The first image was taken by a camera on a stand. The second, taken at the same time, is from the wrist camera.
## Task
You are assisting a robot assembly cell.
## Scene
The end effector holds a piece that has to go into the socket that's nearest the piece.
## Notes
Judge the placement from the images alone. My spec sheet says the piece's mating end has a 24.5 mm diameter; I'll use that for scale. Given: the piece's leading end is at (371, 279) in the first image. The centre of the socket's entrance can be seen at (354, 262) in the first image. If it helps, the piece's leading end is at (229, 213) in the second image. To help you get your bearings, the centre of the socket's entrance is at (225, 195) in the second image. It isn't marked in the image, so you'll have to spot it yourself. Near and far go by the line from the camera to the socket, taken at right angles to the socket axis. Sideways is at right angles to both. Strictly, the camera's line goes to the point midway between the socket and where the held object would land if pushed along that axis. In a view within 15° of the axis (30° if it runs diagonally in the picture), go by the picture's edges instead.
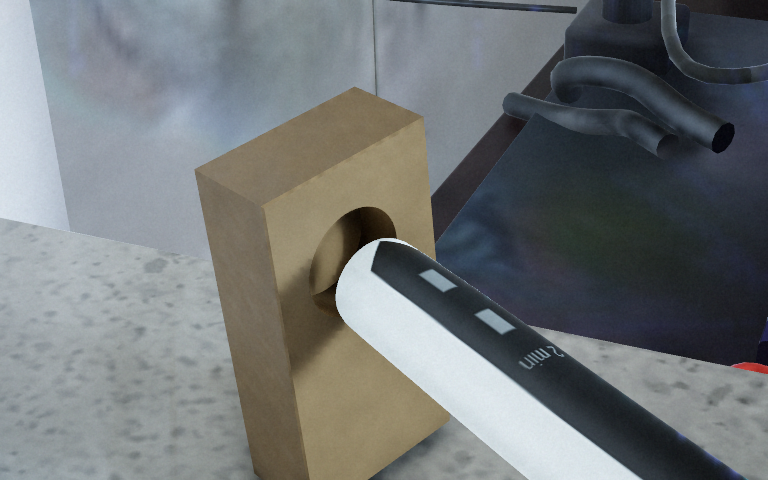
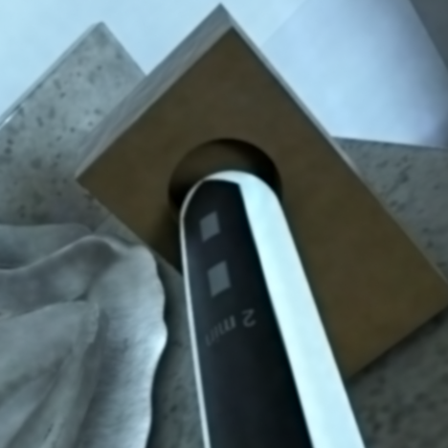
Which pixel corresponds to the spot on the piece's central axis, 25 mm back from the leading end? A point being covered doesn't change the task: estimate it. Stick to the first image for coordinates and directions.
(442, 331)
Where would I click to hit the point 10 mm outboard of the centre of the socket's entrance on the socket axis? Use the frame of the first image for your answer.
(382, 278)
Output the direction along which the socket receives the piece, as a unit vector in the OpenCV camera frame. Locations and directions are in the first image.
[-0.68, -0.36, 0.64]
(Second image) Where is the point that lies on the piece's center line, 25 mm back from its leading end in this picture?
(242, 273)
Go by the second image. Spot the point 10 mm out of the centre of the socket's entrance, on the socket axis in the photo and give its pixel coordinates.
(230, 212)
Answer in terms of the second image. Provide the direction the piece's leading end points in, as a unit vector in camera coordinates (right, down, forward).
[-0.11, -0.65, 0.75]
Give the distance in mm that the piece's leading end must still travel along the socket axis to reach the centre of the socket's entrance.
6.9 mm
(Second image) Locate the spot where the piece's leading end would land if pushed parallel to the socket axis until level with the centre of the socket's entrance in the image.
(226, 201)
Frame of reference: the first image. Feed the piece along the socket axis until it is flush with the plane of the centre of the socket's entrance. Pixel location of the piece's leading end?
(351, 268)
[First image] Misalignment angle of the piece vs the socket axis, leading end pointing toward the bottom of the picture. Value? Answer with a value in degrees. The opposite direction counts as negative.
-5
